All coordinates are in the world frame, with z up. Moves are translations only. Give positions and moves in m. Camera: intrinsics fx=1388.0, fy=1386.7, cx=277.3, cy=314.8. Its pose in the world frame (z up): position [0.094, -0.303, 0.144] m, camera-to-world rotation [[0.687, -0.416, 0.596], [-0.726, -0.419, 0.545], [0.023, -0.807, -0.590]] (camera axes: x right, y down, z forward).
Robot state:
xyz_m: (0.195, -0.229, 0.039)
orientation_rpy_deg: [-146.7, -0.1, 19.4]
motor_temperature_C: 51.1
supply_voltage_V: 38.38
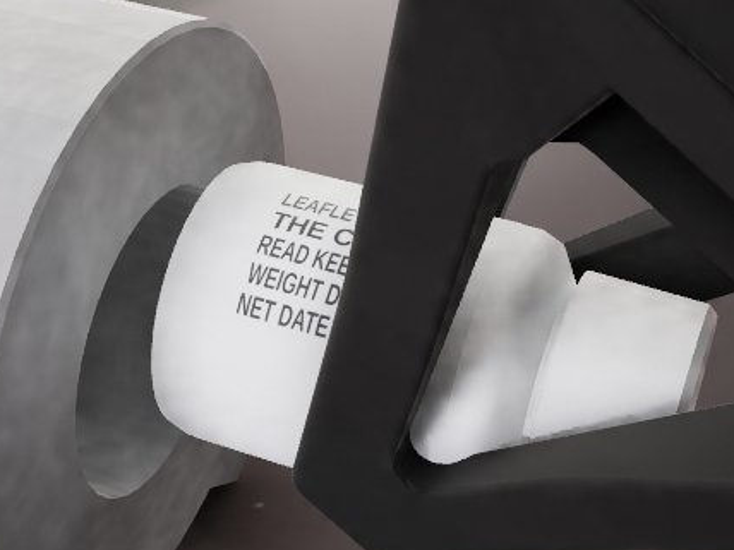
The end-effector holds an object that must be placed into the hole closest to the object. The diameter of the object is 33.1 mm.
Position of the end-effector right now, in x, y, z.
(0.195, -0.229, 0.039)
